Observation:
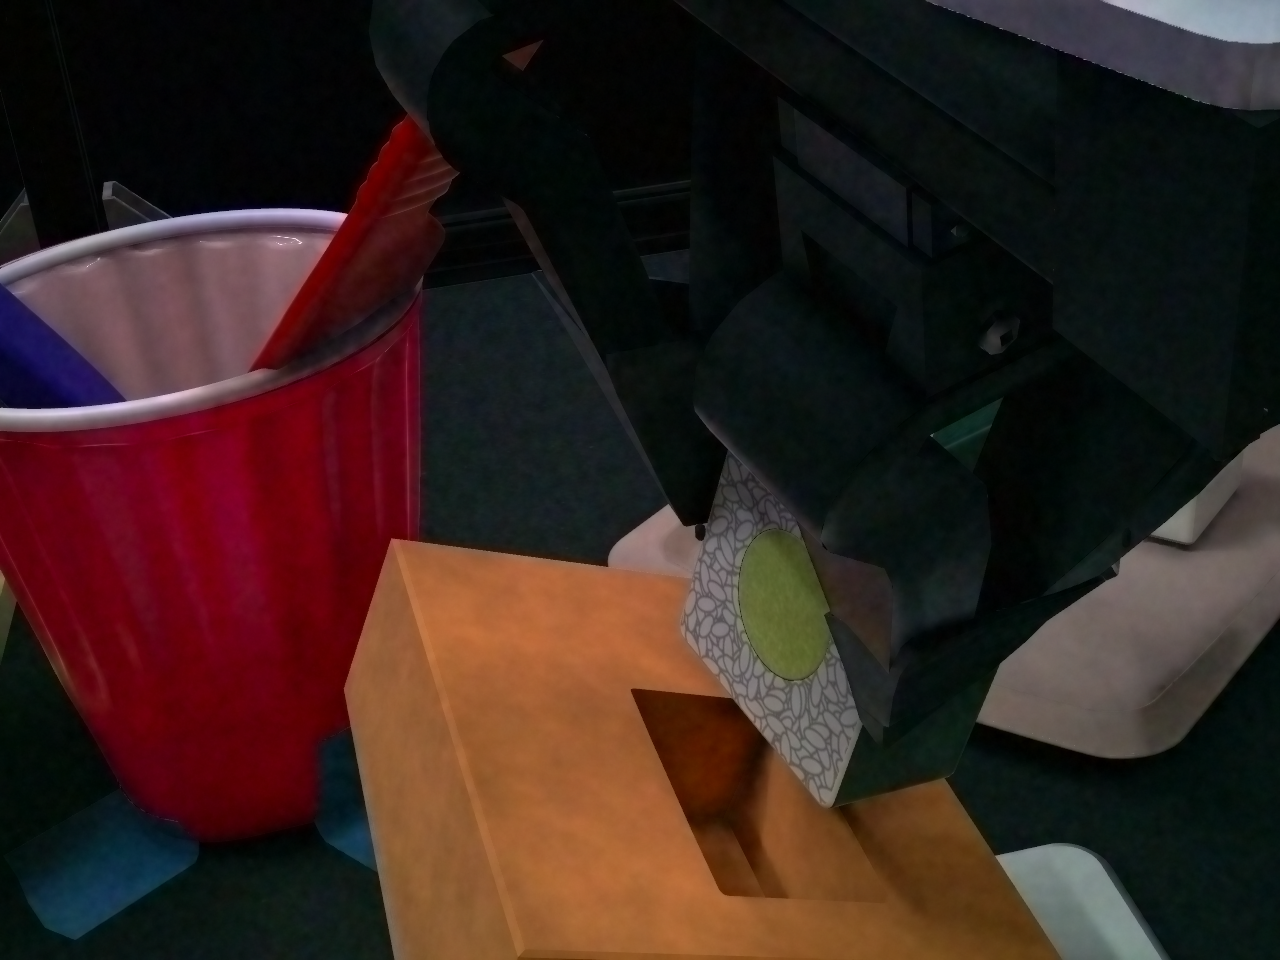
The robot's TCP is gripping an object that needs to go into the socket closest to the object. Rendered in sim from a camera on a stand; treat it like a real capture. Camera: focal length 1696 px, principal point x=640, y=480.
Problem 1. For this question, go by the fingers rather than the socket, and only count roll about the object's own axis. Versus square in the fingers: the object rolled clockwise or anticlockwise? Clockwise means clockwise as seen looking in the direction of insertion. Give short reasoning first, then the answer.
Across its leading end, its midline runs from x=735, y=620 to x=890, y=799
Square in the fingers, that would run from x=739, y=620 to x=887, y=800
So it's rolled about 2° anticlockwise
=> anticlockwise
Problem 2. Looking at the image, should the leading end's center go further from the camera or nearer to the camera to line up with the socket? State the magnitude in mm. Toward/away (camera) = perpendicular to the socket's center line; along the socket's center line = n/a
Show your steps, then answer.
Leading end at x=809, y=705, socket at x=753, y=790
Gap along the axis ≈ 13.4 mm
Pushed straight in, it lands at x=772, y=783
Its miss has a component of 14.9 px further from the camera
Scale that way ≈ 4.09 px/mm
Offset = 14.9 / 4.09 = 3.6 mm
=> 3.6 mm nearer
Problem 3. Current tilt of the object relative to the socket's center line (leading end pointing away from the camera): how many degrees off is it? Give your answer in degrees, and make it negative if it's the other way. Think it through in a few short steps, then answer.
If it were straight, the object would be seen about 60° from end-on
It's seen about 53° from end-on
Its tail end leans 60 - 53 = 7° nearer to the camera, so its leading end points further from the camera
=> +7
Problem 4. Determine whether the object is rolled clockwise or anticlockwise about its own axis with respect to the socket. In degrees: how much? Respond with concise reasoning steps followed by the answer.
Across its leading end, its midline runs from x=735, y=620 to x=890, y=799
Matched to the socket, that would run from x=764, y=618 to x=860, y=803
So it's rolled about 14° anticlockwise
=> 14 degrees anticlockwise
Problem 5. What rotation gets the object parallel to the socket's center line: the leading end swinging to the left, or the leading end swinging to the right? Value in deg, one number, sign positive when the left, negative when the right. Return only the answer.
+4
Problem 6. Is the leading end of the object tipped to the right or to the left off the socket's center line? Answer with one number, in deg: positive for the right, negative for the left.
+4
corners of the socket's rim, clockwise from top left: x=627, y=687, x=780, y=703, x=893, y=903, x=720, y=895
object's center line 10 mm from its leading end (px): x=830, y=646
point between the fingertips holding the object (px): x=831, y=609
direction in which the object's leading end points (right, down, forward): [-0.22, 0.83, 0.52]
